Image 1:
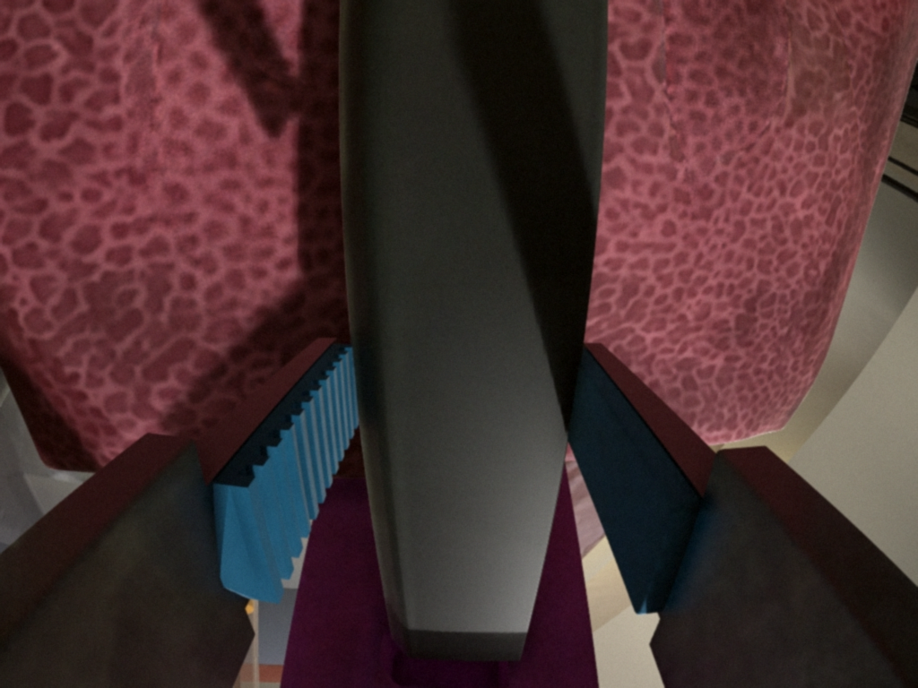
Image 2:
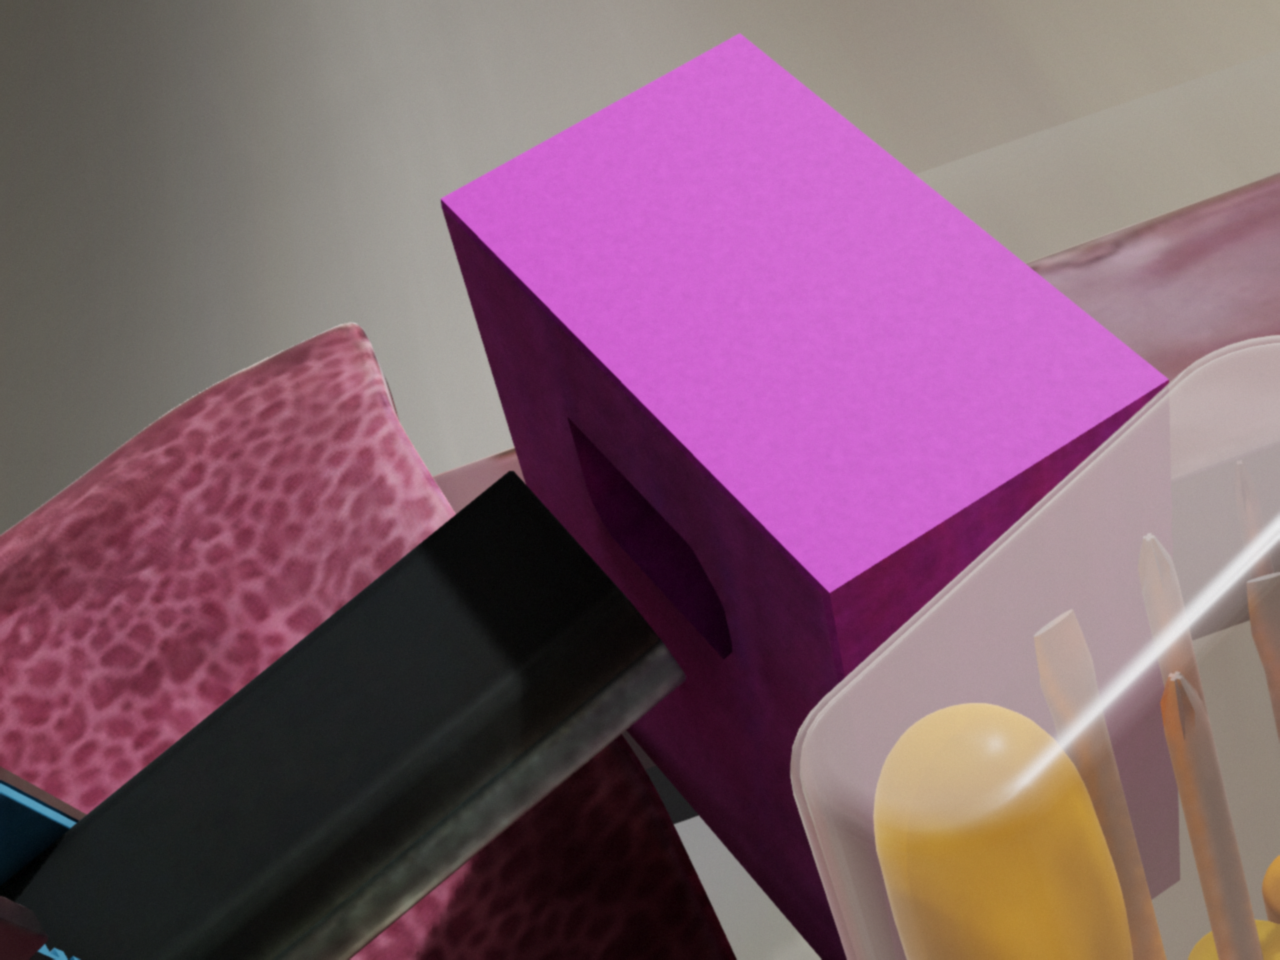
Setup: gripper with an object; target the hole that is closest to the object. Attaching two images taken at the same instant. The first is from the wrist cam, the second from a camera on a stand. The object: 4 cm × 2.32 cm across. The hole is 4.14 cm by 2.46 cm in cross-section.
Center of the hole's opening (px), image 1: (444, 652)
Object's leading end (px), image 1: (455, 630)
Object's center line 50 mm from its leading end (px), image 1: (457, 530)
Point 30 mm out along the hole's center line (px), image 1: (442, 626)
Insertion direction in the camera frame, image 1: [-0.01, 0.79, 0.62]
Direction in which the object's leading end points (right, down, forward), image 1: [-0.02, 0.90, 0.43]
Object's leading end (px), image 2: (605, 580)
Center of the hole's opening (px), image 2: (652, 544)
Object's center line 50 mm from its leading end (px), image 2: (352, 788)
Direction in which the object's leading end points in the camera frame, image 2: [0.77, -0.63, 0.09]
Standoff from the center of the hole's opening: 7.7 mm
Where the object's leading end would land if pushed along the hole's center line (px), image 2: (646, 555)
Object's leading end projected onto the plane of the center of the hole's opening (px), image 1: (455, 636)

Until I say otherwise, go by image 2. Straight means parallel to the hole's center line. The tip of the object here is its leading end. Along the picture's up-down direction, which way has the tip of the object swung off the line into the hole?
Upward

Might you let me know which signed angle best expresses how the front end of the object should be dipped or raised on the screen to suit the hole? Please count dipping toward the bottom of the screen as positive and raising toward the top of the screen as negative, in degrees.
+8°

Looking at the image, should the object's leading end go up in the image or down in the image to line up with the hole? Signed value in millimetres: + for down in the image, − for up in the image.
-0.9

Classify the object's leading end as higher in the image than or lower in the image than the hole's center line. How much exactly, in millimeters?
Lower, 0.9 mm

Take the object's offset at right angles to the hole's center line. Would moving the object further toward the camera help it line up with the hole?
Yes

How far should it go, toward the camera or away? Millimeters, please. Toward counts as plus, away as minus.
+6.8 mm

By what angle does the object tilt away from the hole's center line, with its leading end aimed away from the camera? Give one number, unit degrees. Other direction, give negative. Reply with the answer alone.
-10

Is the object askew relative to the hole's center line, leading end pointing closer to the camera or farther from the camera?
Closer

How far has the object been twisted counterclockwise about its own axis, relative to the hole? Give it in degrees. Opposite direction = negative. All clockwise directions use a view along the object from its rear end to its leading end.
-1

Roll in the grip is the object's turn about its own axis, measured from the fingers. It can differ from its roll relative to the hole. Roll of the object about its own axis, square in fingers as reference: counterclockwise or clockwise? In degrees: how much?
0 deg

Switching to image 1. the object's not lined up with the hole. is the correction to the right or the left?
to the left

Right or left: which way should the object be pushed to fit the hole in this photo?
It should be pushed to the left.

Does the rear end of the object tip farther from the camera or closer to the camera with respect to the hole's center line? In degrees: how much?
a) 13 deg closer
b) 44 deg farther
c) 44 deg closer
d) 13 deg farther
d

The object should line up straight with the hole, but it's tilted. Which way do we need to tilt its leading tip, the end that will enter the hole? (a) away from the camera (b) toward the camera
a

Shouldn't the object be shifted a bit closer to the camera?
Yes

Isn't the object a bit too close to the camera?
No
